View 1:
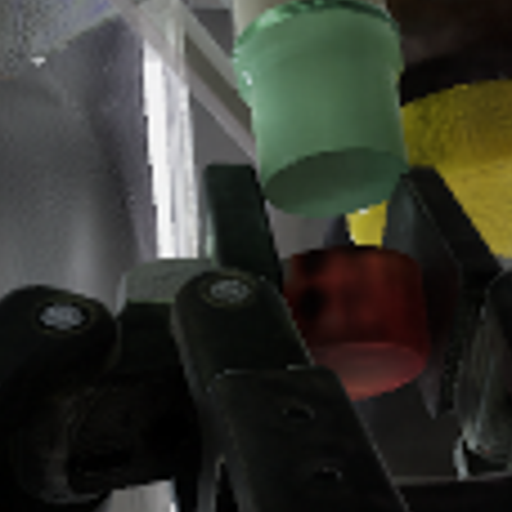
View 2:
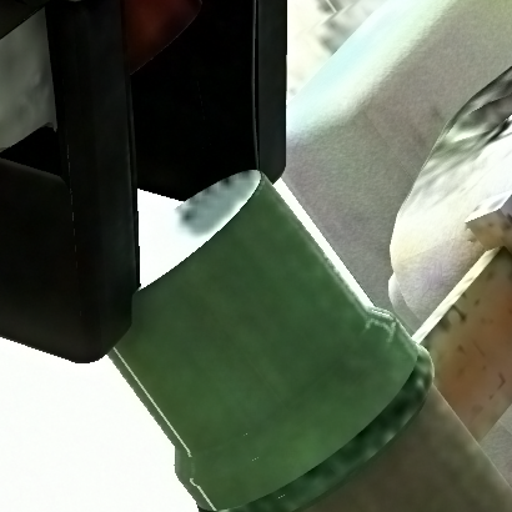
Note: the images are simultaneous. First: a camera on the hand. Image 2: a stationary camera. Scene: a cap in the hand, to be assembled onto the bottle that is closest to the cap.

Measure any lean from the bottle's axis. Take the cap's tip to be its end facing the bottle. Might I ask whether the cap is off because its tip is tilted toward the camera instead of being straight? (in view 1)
No

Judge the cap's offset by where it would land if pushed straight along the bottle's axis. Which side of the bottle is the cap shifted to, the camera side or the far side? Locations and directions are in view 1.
The camera side, 3.1 mm.

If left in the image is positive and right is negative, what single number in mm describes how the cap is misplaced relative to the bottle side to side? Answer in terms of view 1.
+2.3 mm
